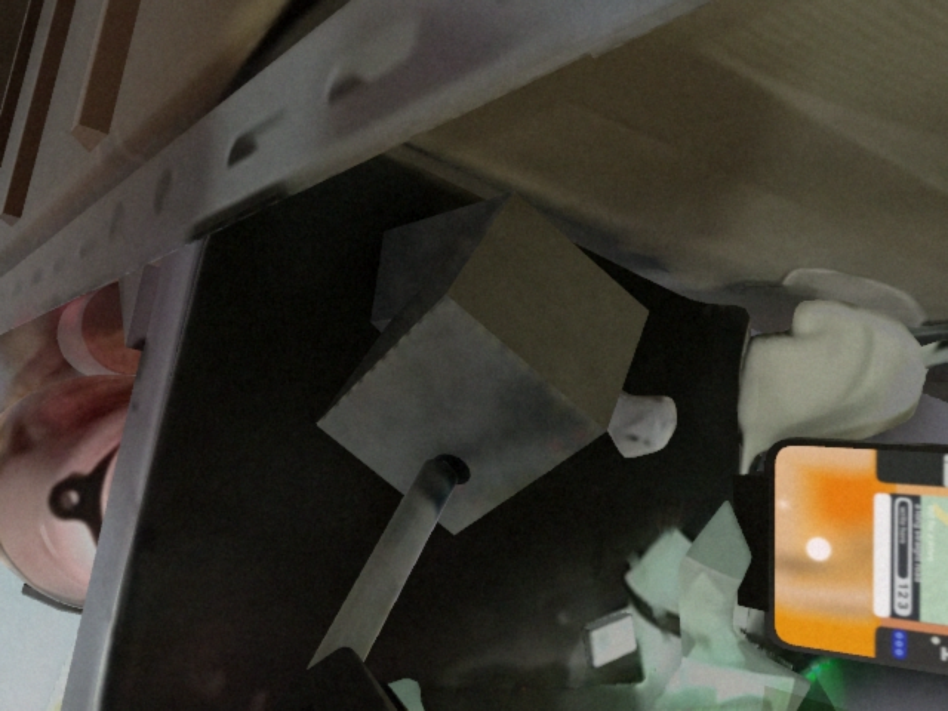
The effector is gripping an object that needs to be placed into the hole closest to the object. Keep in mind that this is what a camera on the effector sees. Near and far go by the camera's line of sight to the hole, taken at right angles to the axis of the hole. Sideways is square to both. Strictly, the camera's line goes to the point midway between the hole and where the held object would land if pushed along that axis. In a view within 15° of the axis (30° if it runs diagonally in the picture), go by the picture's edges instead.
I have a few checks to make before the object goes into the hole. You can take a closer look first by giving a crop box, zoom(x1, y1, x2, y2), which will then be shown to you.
zoom(390, 410, 580, 600)
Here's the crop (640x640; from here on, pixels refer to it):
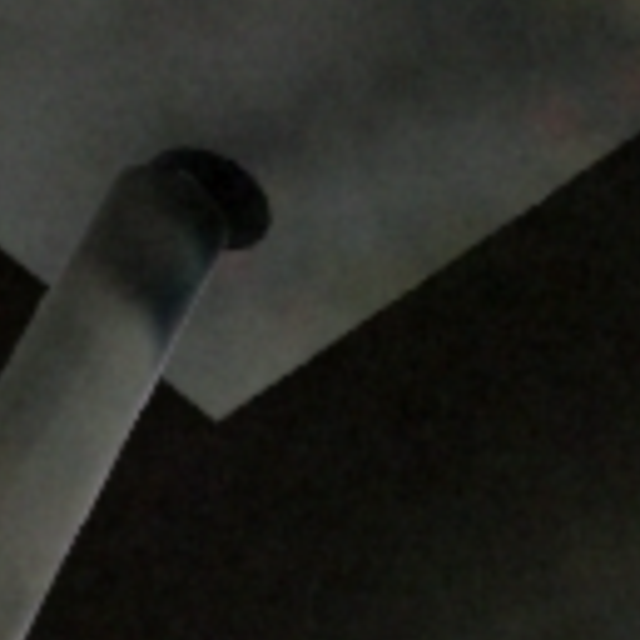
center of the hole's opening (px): (206, 199)
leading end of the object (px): (180, 189)
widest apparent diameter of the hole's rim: 140 px
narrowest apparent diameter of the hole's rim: 91 px
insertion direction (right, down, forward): [0.34, -0.58, 0.74]
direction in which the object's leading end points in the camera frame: [0.38, -0.66, 0.64]
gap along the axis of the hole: 1.9 mm
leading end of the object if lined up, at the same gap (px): (196, 218)
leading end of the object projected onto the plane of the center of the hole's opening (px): (190, 170)

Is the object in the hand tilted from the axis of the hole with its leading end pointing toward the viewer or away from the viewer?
toward

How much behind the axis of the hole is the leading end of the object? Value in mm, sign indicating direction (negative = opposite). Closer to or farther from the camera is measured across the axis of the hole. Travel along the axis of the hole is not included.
-1.9
